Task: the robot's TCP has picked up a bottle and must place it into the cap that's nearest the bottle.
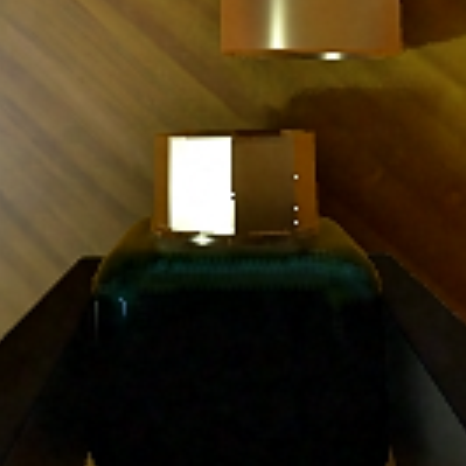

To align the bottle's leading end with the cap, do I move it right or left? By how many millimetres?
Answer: 12.5 mm right
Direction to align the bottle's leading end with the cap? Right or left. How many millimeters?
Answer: 12.5 mm right
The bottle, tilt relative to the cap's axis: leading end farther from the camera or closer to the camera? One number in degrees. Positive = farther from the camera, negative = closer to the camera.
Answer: 3
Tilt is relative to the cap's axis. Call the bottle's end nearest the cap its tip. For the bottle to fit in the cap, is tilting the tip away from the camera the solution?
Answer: No
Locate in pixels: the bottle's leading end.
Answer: (233, 131)
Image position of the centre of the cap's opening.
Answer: (309, 56)
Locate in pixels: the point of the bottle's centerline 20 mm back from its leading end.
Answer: (235, 263)
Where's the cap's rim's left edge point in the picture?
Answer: (230, 55)
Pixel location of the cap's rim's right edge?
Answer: (389, 57)
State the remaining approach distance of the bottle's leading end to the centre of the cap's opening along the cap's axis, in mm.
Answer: 12.4 mm
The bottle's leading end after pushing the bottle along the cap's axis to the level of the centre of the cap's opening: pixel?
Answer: (234, 54)
